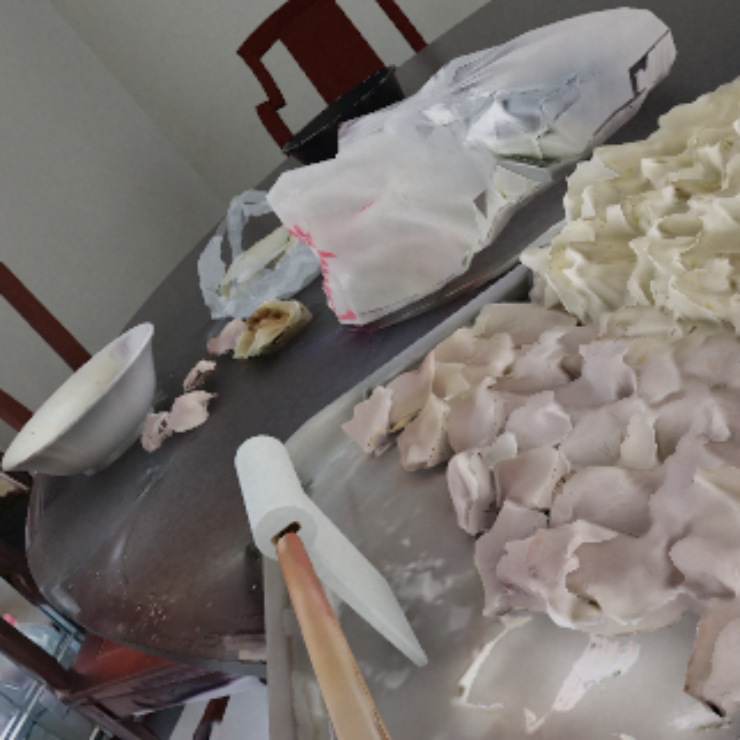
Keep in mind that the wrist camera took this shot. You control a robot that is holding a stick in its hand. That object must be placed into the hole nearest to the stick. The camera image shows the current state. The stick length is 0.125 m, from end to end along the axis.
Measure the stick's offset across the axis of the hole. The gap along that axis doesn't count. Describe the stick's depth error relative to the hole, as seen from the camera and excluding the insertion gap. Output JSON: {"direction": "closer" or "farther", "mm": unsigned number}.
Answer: {"direction": "closer", "mm": 3.4}
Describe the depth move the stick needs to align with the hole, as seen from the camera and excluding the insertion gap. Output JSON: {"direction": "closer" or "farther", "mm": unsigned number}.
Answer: {"direction": "farther", "mm": 3.4}
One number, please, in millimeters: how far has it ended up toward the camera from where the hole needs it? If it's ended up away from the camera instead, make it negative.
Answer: +3.4 mm
